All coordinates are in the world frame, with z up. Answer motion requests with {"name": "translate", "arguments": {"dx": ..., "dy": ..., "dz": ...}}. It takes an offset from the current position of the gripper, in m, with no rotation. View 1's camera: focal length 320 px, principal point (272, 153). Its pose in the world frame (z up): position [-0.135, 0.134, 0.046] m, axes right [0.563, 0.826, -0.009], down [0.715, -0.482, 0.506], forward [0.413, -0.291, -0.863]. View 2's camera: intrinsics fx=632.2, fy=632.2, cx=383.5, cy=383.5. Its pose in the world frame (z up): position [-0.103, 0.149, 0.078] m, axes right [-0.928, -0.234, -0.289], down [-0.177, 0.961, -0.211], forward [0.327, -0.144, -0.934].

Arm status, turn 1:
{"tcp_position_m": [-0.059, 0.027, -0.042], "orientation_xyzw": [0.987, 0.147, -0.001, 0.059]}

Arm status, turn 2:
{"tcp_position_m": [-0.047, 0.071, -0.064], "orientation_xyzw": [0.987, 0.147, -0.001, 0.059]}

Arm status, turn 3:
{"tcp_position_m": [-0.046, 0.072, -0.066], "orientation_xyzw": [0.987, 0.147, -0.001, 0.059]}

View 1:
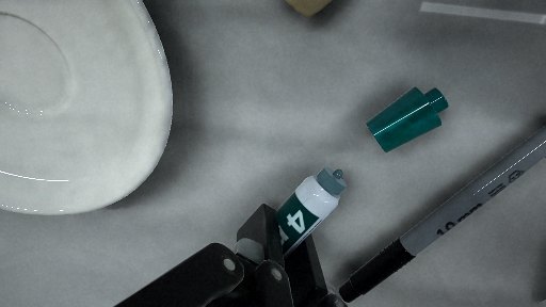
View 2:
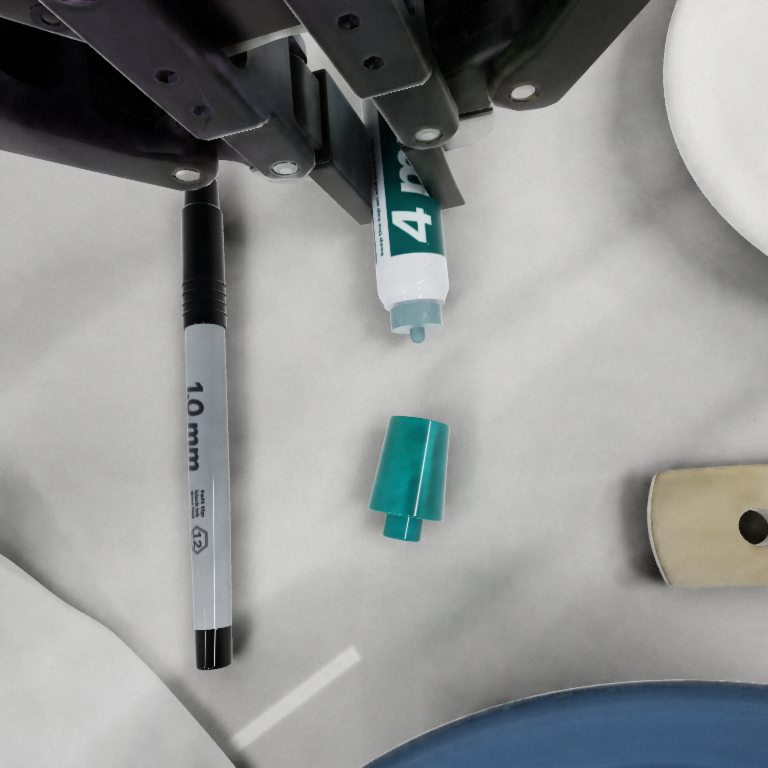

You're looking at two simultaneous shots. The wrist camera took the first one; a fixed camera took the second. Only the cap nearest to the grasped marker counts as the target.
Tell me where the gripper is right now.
[-0.046, 0.072, -0.066]
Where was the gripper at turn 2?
[-0.047, 0.071, -0.064]
